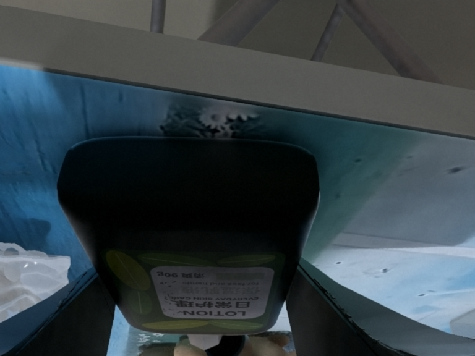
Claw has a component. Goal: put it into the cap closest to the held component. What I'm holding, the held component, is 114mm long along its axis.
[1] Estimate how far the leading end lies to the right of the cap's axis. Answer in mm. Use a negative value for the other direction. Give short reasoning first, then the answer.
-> Leading end at (205, 329), cap at (223, 338)
Gap along the axis ≈ 27.3 mm
Pushed straight in, it lands at (218, 345)
Its miss has a component of 4.8 px left
Scale that way ≈ 2.04 px/mm
Offset = 4.8 / 2.04 = 2.4 mm
Answer: -2.4
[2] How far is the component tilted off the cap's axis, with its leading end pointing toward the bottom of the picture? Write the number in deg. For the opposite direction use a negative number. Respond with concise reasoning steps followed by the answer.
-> Leading end at (205, 329)
50 mm back along its center line: (201, 285)
If it were straight, that would be at (170, 289)
The difference has a component of 4.1 px toward the top of the picture
At about 2.88 px/mm, that's 4.1 / 2.88 = 1.4 mm
Its back end leans asin(1.4 / 50) = 2° that way, so its leading end points toward the bottom of the picture
Answer: 2
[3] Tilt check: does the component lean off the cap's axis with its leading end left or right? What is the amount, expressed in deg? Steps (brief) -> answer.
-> Leading end at (205, 329)
50 mm back along its center line: (201, 285)
If it were straight, that would be at (170, 289)
The difference has a component of 29.6 px right
At about 2.88 px/mm, that's 29.6 / 2.88 = 10.3 mm
Its back end leans asin(10.3 / 50) = 12° that way, so its leading end points left
Answer: Left, 12°
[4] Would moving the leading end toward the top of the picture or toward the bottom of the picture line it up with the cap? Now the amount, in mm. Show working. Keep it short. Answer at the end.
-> Leading end at (205, 329), cap at (223, 338)
Gap along the axis ≈ 27.3 mm
Pushed straight in, it lands at (218, 345)
Its miss has a component of 6.0 px toward the bottom of the picture
Scale that way ≈ 2.16 px/mm
Offset = 6.0 / 2.16 = 2.8 mm
Answer: Up, 2.8 mm
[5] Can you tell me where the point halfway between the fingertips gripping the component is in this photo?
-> (197, 250)
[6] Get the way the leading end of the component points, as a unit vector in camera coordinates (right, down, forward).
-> [-0.03, 0.58, 0.81]
